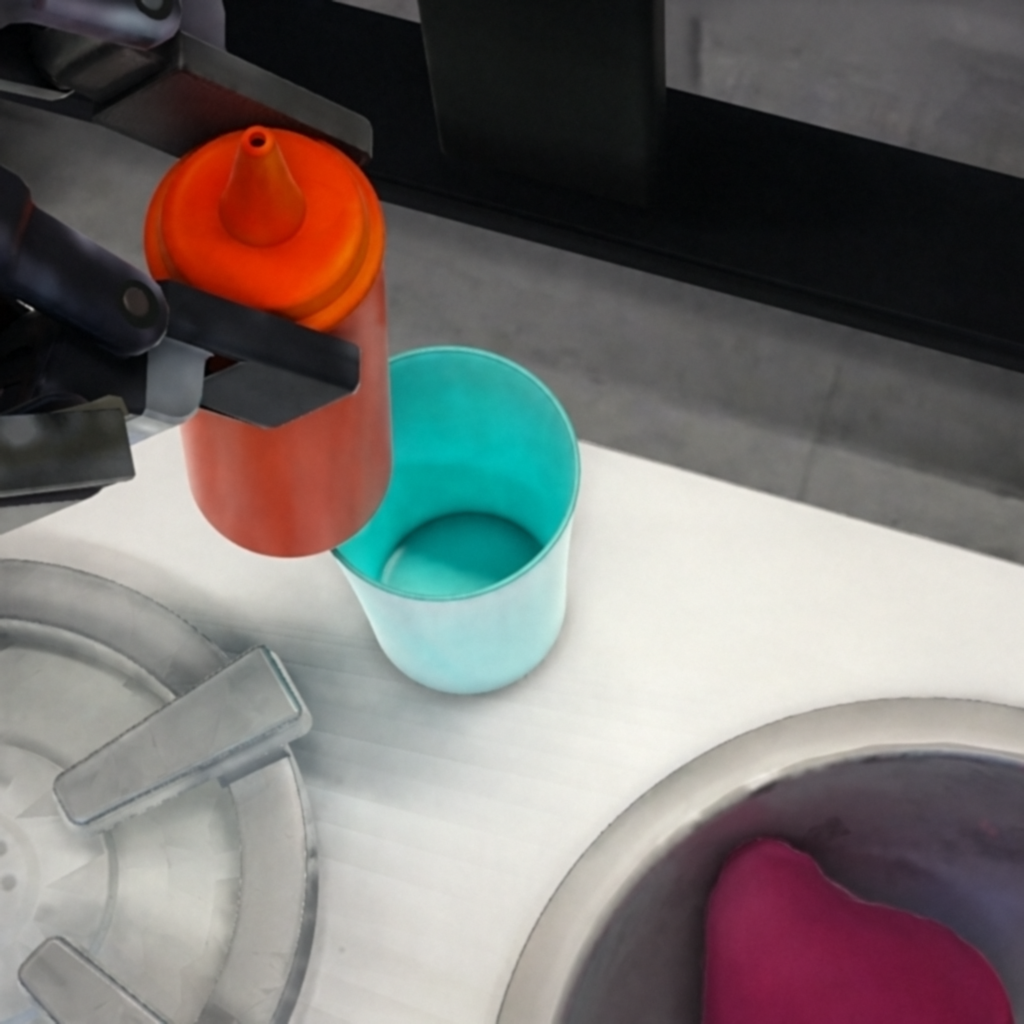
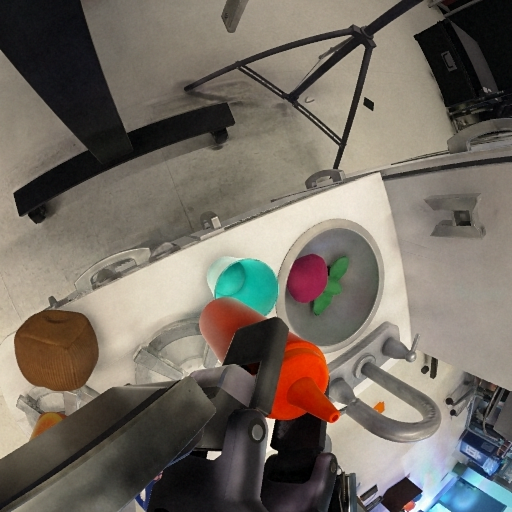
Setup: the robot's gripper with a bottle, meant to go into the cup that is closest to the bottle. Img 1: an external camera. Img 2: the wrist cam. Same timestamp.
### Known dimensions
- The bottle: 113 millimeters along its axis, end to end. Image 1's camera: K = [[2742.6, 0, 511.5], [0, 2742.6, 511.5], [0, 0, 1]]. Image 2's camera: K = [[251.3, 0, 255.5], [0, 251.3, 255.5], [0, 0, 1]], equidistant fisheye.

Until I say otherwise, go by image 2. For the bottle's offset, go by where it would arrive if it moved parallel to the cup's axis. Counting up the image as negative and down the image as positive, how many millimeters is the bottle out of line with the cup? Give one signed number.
+17 mm
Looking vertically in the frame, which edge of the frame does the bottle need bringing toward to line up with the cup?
The top edge
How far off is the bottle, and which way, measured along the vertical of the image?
17 mm toward the bottom
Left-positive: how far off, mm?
19 mm
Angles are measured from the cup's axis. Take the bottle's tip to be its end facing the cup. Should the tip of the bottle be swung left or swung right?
It should be swung right.
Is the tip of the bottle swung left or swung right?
It's swung left.
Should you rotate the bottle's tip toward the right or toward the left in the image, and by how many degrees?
Toward the right, 4°
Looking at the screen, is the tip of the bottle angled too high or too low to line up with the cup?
Too low
